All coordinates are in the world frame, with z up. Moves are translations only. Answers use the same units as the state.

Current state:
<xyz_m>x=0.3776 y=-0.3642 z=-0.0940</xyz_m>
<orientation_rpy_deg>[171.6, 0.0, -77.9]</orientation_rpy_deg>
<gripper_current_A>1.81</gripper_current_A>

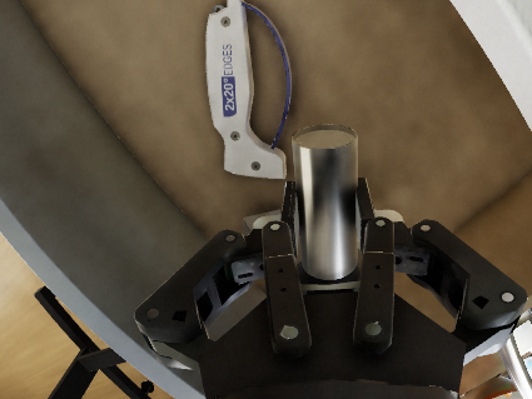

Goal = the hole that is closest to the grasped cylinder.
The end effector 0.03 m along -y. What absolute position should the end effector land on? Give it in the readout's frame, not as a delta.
x=0.3776 y=-0.3942 z=-0.0940
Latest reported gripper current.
1.81 A
